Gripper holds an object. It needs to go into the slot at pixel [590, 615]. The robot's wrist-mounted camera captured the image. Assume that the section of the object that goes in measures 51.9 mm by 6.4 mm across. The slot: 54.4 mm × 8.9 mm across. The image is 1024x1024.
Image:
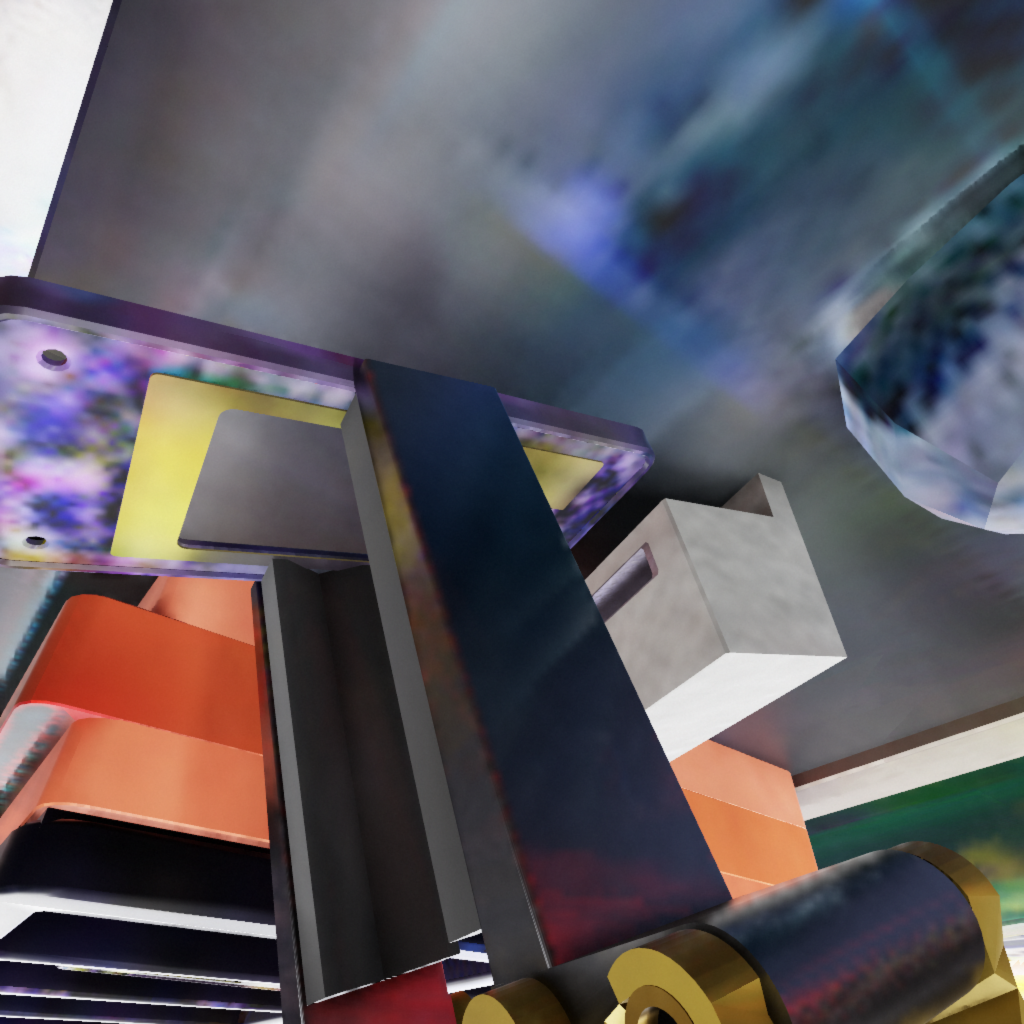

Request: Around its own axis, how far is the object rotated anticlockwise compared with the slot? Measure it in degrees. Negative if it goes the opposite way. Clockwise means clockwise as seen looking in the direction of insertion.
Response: 0
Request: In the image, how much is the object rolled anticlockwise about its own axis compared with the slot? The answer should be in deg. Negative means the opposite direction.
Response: 0
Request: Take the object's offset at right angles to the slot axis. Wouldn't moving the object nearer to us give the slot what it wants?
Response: No
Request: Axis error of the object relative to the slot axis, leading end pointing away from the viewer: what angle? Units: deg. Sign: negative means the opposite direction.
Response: 5
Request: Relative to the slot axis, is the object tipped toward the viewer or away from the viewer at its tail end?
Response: toward
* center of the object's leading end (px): (583, 521)
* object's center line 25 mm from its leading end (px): (484, 508)
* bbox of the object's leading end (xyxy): [521, 434, 662, 593]
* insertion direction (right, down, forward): [0.87, 0.12, 0.47]
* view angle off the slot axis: 55 degrees
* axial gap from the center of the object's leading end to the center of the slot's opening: 28.3 mm
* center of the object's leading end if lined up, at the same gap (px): (499, 610)
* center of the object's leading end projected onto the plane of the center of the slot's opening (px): (683, 535)
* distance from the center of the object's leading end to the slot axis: 40.8 mm
